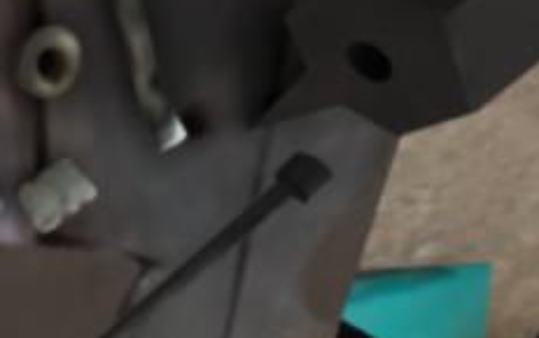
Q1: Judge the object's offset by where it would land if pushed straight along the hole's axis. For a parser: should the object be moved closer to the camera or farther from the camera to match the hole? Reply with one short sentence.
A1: It should be moved farther from the camera.

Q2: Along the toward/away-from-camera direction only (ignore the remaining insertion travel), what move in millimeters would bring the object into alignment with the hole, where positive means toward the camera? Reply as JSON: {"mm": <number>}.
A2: {"mm": -3.0}

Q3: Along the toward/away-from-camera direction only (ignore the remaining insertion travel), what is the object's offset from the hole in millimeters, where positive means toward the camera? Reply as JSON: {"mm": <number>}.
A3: {"mm": 3.0}

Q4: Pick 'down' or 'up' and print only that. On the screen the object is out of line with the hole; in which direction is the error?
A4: down

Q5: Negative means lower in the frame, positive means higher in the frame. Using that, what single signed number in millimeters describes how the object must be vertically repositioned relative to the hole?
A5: +7.0 mm

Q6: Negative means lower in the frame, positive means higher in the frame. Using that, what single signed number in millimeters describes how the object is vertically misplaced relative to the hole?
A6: -7.0 mm
